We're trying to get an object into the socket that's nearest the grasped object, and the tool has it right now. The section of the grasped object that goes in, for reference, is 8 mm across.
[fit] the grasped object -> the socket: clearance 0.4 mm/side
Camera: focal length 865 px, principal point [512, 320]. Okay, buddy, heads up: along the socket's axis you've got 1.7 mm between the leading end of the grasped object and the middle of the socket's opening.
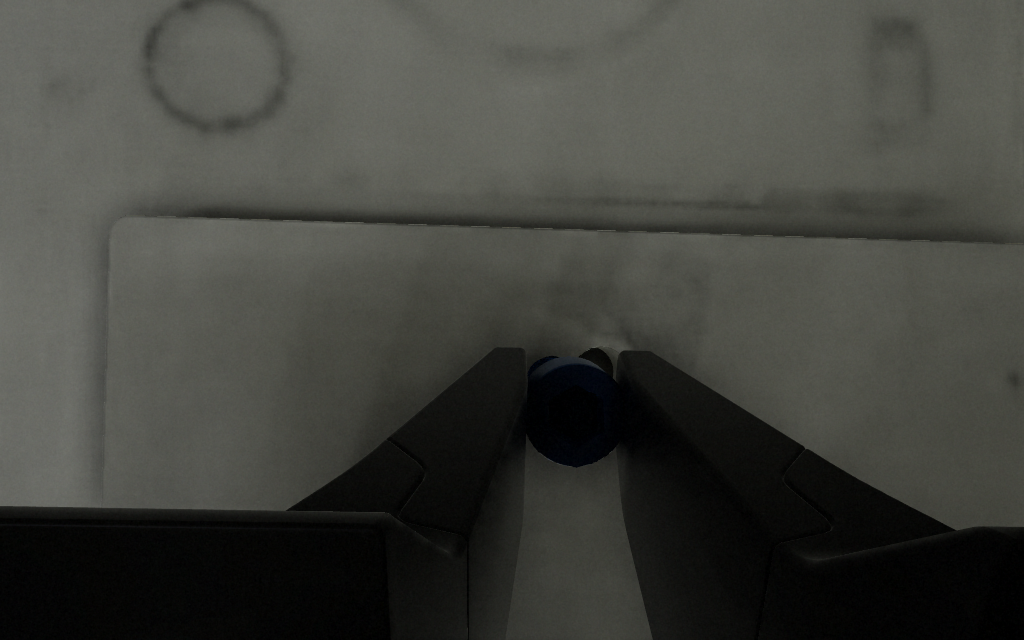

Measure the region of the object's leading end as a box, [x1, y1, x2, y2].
[524, 355, 578, 408]

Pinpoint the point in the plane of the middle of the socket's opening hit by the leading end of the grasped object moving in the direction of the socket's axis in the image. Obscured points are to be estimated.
[550, 381]

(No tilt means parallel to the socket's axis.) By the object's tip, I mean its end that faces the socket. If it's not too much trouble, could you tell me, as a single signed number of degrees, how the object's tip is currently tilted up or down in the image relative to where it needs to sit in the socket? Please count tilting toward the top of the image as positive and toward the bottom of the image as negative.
+5°

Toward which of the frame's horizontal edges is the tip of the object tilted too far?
Toward the top edge

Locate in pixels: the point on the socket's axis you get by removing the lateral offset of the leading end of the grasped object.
[602, 376]

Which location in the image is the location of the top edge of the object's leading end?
[551, 355]

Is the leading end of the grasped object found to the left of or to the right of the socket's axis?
left

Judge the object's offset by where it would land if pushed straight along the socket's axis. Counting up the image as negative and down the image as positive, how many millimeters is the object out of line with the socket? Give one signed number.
+0.8 mm

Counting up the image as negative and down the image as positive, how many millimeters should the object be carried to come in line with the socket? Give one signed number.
-0.8 mm

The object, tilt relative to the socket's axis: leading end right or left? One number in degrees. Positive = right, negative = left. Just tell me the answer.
0

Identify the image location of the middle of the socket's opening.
[601, 375]

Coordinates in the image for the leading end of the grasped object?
[551, 382]

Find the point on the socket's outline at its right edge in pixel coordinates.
[629, 375]

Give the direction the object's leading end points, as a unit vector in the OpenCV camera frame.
[-0.06, -0.07, 1.00]

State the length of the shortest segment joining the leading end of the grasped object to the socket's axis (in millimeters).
7.9
